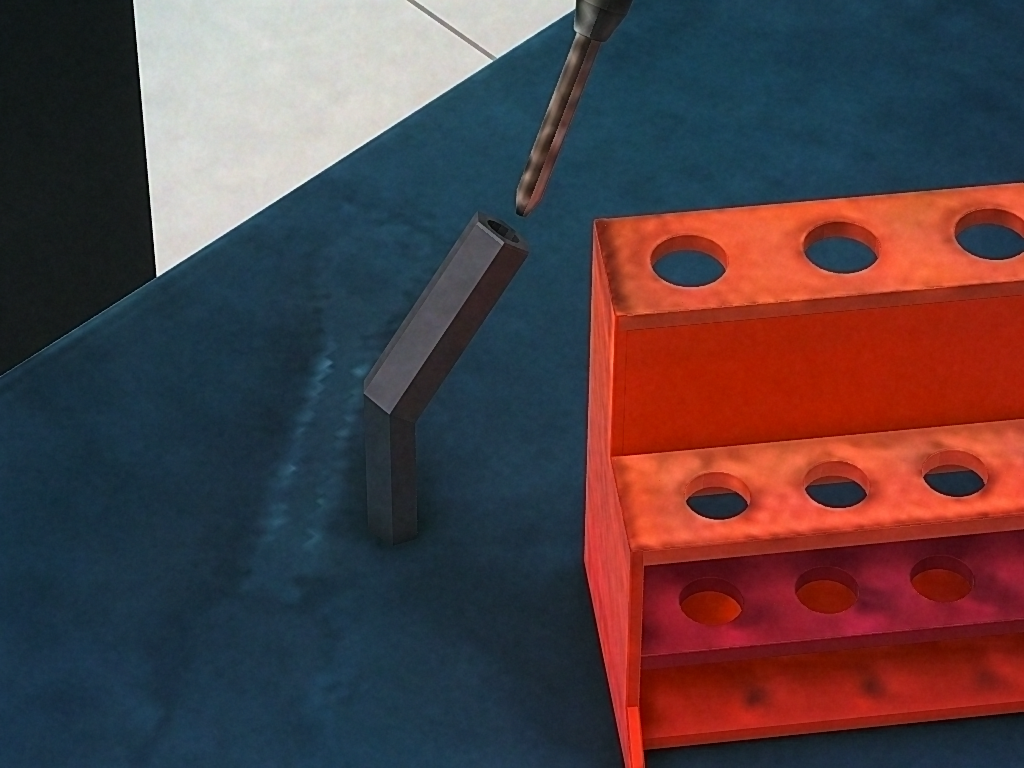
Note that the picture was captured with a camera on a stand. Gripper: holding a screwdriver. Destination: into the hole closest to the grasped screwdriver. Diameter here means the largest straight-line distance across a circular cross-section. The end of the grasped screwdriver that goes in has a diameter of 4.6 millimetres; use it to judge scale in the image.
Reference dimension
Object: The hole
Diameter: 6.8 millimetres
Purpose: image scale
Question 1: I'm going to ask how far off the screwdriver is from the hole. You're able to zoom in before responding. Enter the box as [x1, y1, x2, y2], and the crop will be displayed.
[430, 90, 650, 310]
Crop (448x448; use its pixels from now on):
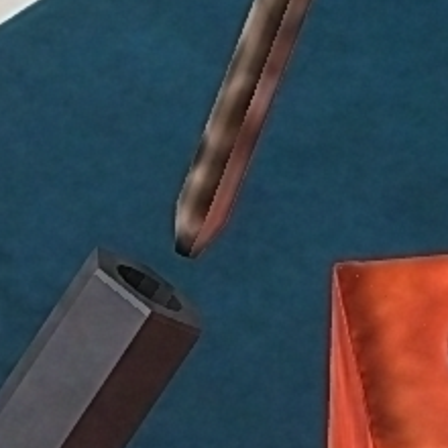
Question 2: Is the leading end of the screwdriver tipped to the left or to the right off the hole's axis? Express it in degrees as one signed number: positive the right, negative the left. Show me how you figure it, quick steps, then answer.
Leading end at [185, 254]
20 mm back along its center line: [267, 40]
If it were straight, that would be at [312, 64]
The difference has a component of 50.8 px to the left
At about 11.75 px/mm, that's 50.8 / 11.75 = 4.3 mm
Its tail end leans asin(4.3 / 20) = 12° that way, so its leading end points to the right
Answer: 12
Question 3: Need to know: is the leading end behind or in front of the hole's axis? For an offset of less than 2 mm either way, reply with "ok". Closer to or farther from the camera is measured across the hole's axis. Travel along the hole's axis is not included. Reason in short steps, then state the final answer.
Leading end at [185, 254], hole at [149, 288]
Gap along the axis ≈ 5.1 mm
Pushed straight in, it lands at [154, 301]
Its miss has a component of 9.0 px toward the viewer
Scale that way ≈ 2.9 px/mm
Offset = 9.0 / 2.9 = 3.1 mm
Answer: in front
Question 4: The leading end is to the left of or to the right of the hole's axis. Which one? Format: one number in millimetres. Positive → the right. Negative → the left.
1.0
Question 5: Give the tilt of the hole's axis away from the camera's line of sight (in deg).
76
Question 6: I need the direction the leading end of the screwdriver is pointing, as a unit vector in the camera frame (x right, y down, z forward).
[-0.35, 0.90, 0.27]
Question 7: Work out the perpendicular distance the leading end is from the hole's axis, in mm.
3.2
